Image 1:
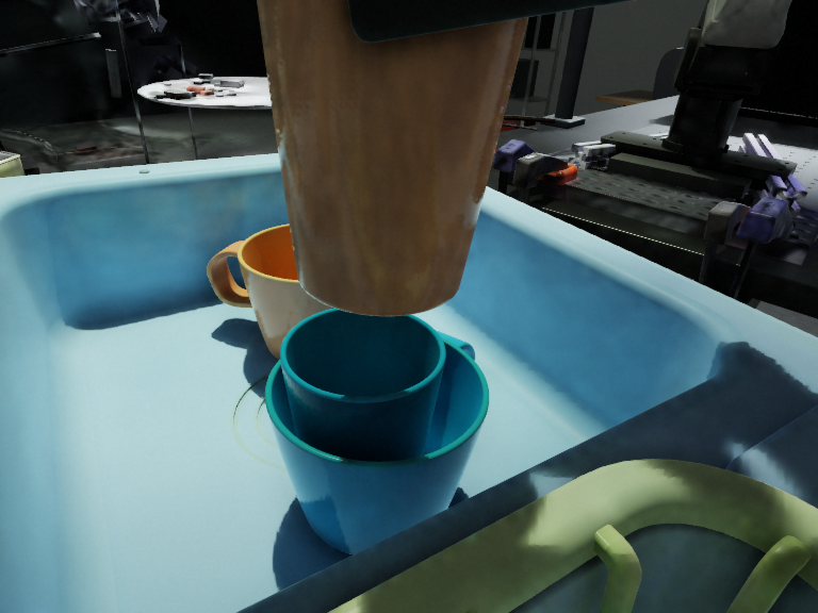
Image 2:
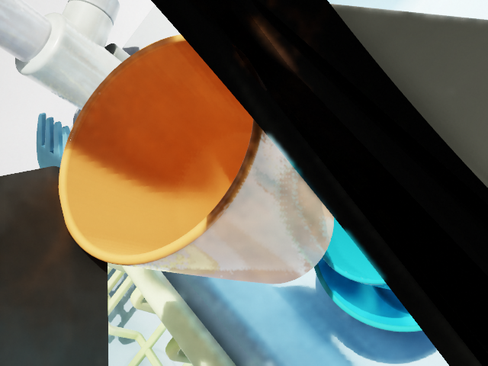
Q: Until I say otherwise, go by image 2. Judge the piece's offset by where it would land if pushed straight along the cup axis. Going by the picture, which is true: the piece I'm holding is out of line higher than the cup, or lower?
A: lower
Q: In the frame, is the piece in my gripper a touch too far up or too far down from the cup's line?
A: down
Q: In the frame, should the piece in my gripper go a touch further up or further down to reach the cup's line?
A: up
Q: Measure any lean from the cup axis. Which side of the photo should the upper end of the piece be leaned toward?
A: The left.
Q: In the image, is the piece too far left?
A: Yes
